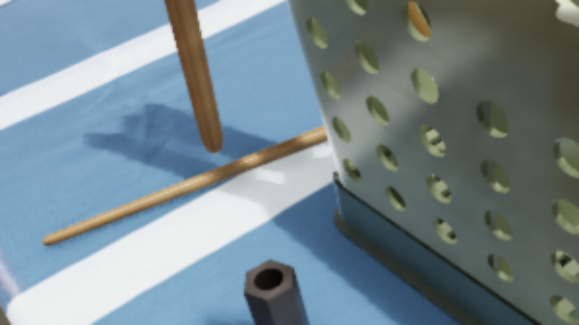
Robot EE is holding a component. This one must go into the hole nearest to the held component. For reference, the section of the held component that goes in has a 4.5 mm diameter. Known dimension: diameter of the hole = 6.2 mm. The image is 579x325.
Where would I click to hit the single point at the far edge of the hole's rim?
[265, 269]

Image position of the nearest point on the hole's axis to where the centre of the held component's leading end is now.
[225, 145]

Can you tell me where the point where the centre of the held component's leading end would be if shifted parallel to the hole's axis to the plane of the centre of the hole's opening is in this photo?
[260, 283]

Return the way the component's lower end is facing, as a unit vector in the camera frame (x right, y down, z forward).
[0.05, 0.70, 0.71]

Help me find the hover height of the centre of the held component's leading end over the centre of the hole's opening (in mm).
34.3

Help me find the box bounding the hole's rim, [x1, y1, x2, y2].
[253, 268, 283, 290]

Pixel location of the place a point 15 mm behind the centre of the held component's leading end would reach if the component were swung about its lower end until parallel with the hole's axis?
[189, 73]

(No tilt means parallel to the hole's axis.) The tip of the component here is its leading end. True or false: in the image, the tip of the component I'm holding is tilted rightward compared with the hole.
False

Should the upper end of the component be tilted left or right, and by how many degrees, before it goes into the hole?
Left, 4 degrees

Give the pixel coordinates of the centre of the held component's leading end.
[215, 150]

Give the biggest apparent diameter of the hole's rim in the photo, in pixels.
30

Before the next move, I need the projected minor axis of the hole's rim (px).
21

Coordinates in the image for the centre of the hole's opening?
[268, 279]

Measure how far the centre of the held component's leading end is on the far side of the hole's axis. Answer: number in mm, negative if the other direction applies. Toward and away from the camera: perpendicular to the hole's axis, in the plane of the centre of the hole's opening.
-0.5
